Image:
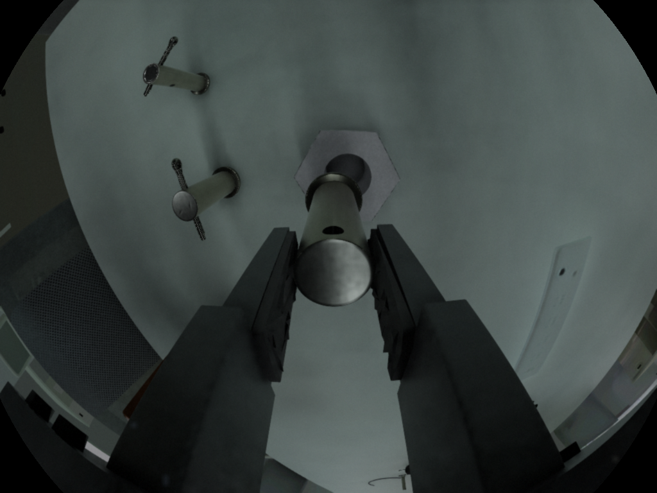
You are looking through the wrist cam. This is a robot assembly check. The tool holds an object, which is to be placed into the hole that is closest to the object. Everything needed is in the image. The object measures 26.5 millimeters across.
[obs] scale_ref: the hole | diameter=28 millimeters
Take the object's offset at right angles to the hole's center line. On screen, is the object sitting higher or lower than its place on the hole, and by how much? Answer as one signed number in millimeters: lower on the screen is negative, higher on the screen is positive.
-5.0 mm

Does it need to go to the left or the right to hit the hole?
right

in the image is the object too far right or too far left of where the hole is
too far left

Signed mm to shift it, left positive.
-7.7 mm
